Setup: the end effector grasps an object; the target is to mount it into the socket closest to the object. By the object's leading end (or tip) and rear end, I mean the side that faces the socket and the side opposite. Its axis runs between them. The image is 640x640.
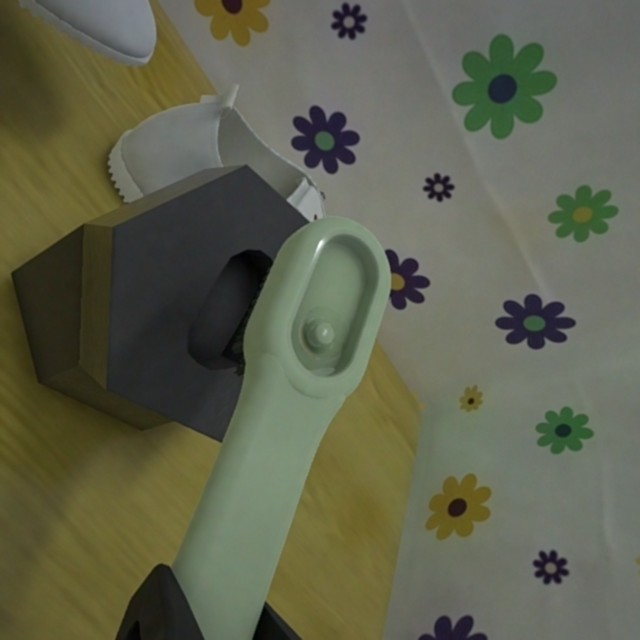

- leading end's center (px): (279, 326)
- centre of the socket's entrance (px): (236, 310)
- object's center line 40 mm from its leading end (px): (336, 303)
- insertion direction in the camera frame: [-0.60, -0.17, 0.78]
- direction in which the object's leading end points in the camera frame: [-0.53, 0.19, 0.83]
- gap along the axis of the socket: 39.7 mm
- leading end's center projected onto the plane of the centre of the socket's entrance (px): (230, 309)
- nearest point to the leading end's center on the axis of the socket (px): (285, 326)
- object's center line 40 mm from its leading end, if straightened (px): (345, 348)
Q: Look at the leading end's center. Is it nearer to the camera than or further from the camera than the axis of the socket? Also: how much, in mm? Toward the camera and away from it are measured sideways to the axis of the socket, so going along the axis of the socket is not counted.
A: nearer, 2.9 mm
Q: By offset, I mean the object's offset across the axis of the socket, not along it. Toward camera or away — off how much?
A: 2.9 mm toward the camera.
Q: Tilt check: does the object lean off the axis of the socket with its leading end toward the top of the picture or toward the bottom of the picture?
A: down
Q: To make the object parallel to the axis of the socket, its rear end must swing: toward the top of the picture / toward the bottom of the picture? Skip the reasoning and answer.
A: down
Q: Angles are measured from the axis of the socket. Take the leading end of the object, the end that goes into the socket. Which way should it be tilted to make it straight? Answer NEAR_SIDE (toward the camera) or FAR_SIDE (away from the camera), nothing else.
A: NEAR_SIDE
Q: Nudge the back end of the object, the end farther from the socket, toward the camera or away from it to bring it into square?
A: Away from it
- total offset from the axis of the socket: 3.0 mm
